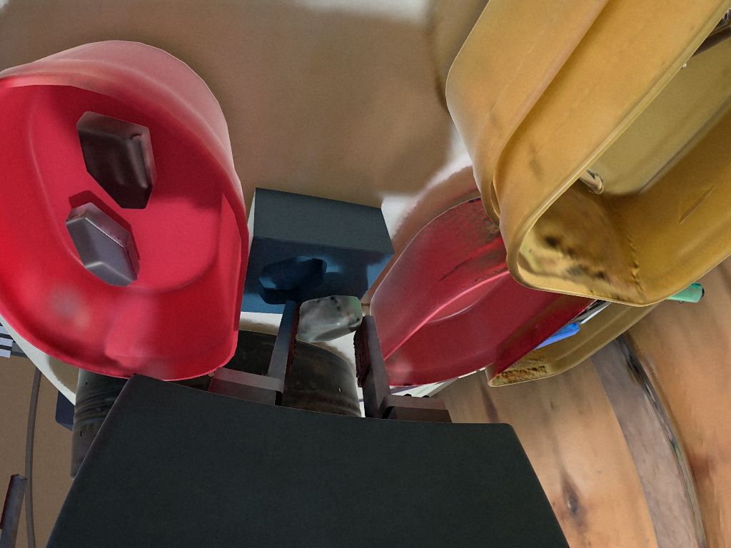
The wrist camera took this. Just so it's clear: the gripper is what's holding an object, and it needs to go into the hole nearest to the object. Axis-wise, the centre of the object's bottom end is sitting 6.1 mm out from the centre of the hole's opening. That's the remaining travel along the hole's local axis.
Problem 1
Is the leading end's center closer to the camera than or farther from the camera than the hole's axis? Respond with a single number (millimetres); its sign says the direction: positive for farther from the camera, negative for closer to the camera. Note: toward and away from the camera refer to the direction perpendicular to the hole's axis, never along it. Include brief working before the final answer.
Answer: Leading end at (325, 306), hole at (291, 283)
Gap along the axis ≈ 6.1 mm
Pushed straight in, it lands at (324, 297)
Its miss has a component of 17.6 px farther from the camera
Scale that way ≈ 0.98 px/mm
Offset = 17.6 / 0.98 = 18.0 mm
Final answer: 18.0
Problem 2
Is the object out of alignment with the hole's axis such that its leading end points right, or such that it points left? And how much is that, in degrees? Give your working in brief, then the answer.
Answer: Leading end at (325, 306)
10 mm back along its center line: (327, 323)
If it were straight, that would be at (328, 321)
The difference has a component of 0.7 px left
At about 1.79 px/mm, that's 0.7 / 1.79 = 0.4 mm
Its tail end leans asin(0.4 / 10) = 2° that way, so its leading end points right
Final answer: right, 2°
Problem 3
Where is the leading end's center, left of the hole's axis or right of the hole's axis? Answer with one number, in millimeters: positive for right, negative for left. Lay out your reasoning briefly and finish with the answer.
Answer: Leading end at (325, 306), hole at (291, 283)
Gap along the axis ≈ 6.1 mm
Pushed straight in, it lands at (324, 297)
Its miss has a component of 31.6 px right
Scale that way ≈ 1.79 px/mm
Offset = 31.6 / 1.79 = 17.7 mm
Final answer: 17.7
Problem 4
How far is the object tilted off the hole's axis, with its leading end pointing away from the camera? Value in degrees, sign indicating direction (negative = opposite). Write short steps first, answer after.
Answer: Leading end at (325, 306)
10 mm back along its center line: (327, 323)
If it were straight, that would be at (328, 321)
The difference has a component of 1.7 px farther from the camera
At about 0.82 px/mm, that's 1.7 / 0.82 = 2.1 mm
Its tail end leans asin(2.1 / 10) = 12° that way, so its leading end points closer to the camera
Final answer: -12
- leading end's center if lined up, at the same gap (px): (291, 292)
